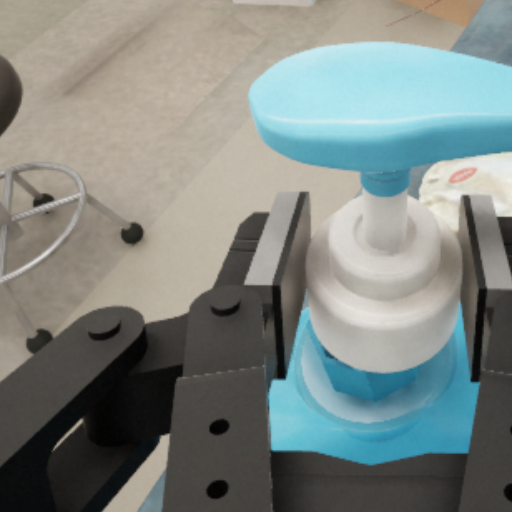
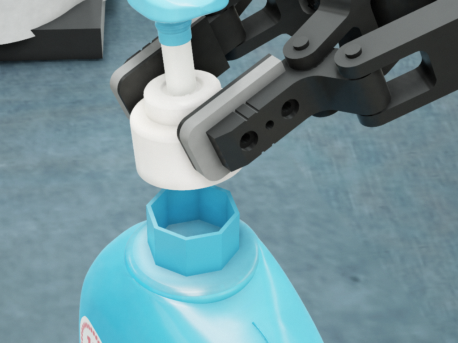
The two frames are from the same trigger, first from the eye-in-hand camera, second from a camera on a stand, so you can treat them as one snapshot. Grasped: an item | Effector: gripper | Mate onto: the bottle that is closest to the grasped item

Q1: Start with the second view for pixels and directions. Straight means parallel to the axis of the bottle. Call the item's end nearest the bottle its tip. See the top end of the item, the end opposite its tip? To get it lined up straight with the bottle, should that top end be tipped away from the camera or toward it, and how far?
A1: Toward the camera, 7 degrees.
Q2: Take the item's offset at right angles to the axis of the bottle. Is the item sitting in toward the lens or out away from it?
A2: out
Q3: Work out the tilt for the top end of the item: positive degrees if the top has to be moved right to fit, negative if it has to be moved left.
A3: +6°
